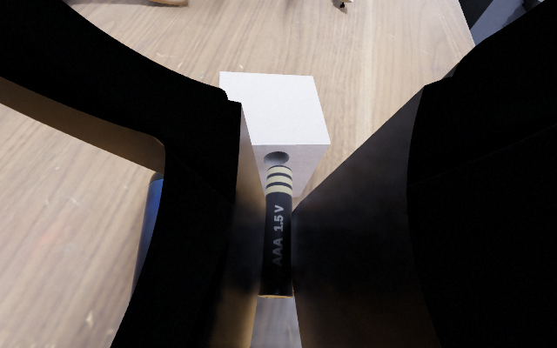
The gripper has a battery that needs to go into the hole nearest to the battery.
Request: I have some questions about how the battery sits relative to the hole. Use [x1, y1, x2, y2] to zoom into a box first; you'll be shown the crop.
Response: [190, 110, 340, 260]
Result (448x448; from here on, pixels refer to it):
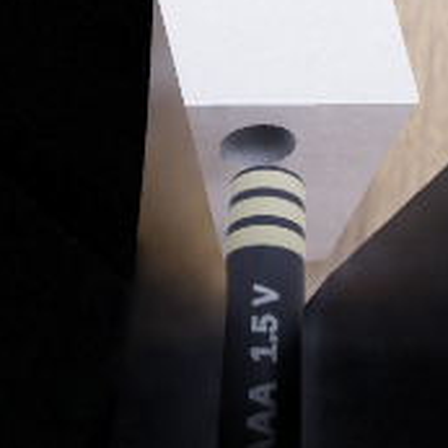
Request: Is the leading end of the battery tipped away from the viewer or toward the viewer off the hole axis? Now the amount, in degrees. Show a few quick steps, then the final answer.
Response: If it were straight, the battery would be seen about 61° from end-on
It's seen about 55° from end-on
Its rear end leans 61 - 55 = 6° toward the viewer, so its leading end points away from the viewer
Answer: 6 deg away
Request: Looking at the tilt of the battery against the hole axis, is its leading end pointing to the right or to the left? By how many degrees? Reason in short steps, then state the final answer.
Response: Leading end at (267, 180)
30 mm back along its center line: (259, 405)
If it were straight, that would be at (296, 410)
The difference has a component of 35.3 px to the left
At about 8.99 px/mm, that's 35.3 / 8.99 = 3.9 mm
Its rear end leans asin(3.9 / 30) = 7° that way, so its leading end points to the right
Answer: 7 deg right
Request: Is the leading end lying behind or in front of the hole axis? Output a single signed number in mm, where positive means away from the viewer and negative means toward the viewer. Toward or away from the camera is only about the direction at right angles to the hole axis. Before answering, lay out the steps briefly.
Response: Leading end at (267, 180), hole at (257, 146)
Gap along the axis ≈ 7.4 mm
Pushed straight in, it lands at (261, 134)
Its miss has a component of 11.9 px toward the viewer
Scale that way ≈ 3.74 px/mm
Offset = 11.9 / 3.74 = 3.2 mm
Answer: -3.2
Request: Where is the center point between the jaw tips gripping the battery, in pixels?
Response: (256, 340)
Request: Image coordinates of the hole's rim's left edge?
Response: (218, 151)
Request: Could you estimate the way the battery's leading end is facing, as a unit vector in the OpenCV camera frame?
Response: [0.03, -0.83, 0.56]
